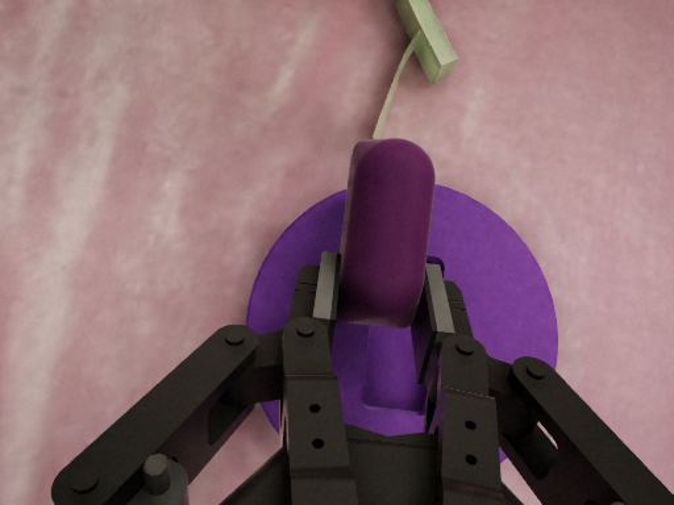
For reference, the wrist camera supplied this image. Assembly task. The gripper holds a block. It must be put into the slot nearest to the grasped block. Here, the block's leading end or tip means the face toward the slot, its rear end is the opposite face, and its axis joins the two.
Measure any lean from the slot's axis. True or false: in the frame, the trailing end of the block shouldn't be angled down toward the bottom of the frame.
True
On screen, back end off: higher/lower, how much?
Lower, 5°
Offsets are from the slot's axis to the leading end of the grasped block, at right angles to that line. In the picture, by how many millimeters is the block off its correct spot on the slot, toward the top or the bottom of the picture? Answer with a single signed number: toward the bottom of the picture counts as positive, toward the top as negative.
-34.3 mm
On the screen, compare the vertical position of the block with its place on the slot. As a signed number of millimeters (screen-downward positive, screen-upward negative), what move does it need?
+34.3 mm
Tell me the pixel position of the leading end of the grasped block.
x=378, y=237
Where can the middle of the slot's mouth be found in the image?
x=403, y=331
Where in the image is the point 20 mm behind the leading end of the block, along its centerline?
x=384, y=231
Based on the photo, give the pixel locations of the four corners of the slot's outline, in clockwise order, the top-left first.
x=377, y=249, x=445, y=257, x=430, y=417, x=359, y=408
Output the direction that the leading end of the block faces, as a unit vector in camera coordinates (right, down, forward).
[-0.03, 0.08, 1.00]
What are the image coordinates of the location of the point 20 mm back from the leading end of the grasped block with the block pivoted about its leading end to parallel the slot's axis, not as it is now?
x=385, y=227
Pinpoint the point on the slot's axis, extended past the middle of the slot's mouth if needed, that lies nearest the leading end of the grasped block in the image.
x=414, y=330
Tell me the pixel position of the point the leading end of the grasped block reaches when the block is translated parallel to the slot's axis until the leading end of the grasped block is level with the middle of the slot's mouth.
x=371, y=248
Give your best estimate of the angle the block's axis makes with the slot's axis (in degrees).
5
